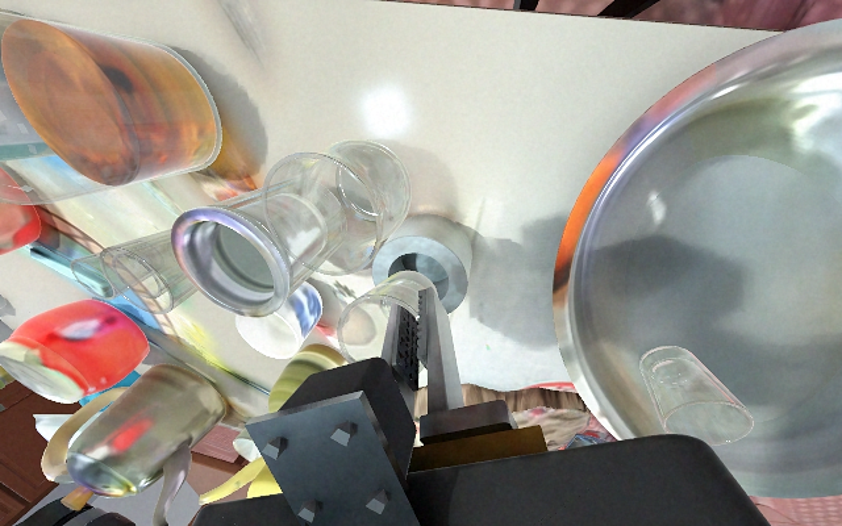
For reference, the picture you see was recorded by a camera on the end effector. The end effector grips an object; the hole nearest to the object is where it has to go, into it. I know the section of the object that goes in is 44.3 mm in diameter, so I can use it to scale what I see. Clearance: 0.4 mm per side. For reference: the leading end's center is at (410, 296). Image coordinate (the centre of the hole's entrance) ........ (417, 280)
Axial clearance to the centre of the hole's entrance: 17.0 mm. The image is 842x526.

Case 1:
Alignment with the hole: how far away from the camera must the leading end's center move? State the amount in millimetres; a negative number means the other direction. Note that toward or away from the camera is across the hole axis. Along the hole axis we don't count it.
-2.3
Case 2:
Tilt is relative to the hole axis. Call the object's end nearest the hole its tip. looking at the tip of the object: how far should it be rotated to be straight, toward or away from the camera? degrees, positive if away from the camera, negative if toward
-12.3°
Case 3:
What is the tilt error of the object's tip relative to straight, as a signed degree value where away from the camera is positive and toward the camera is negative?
+12.3°
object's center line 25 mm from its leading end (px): (400, 313)
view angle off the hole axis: 35.6°
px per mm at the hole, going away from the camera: 1.1
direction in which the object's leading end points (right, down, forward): [0.21, -0.27, 0.94]
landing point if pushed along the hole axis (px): (416, 283)
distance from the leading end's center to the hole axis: 2.4 mm
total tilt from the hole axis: 13.0°
